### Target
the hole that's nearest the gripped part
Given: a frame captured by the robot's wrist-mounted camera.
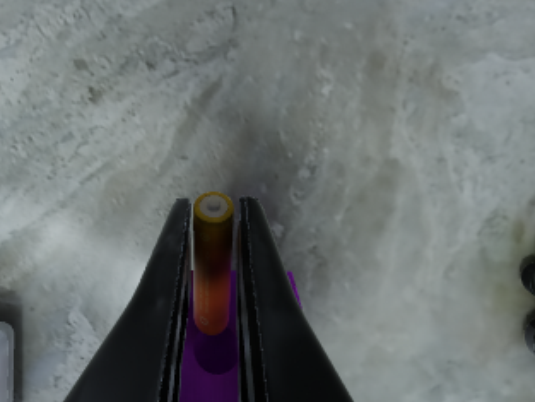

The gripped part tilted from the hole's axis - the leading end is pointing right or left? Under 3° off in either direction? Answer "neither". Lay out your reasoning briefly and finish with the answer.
Leading end at (211, 317)
30 mm back along its center line: (213, 243)
If it were straight, that would be at (214, 232)
The difference has a component of 0.5 px left
At about 3.66 px/mm, that's 0.5 / 3.66 = 0.1 mm
Its tail end leans asin(0.1 / 30) = 0° that way
Answer: neither
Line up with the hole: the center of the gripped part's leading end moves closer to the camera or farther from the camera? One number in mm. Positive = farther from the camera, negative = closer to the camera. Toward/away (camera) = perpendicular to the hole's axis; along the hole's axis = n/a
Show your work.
Leading end at (211, 317), hole at (216, 347)
Gap along the axis ≈ 2.3 mm
Pushed straight in, it lands at (211, 323)
Its miss has a component of 23.8 px farther from the camera
Scale that way ≈ 3.62 px/mm
Offset = 23.8 / 3.62 = 6.6 mm
Answer: -6.6
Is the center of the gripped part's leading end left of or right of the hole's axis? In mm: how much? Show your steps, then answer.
Leading end at (211, 317), hole at (216, 347)
Gap along the axis ≈ 2.3 mm
Pushed straight in, it lands at (211, 323)
Its miss has a component of 6.2 px left
Scale that way ≈ 3.45 px/mm
Offset = 6.2 / 3.45 = 1.8 mm
Answer: 1.8 mm left
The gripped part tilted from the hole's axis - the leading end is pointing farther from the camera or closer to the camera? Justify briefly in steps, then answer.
If it were straight, the gripped part would be seen about 38° from end-on
It's seen about 31° from end-on
Its tail end leans 38 - 31 = 7° closer to the camera, so its leading end points farther from the camera
Answer: farther
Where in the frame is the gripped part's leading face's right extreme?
(229, 318)
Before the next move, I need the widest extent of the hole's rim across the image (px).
51
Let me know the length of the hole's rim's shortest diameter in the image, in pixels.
46
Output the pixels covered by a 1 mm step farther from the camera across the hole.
3.9
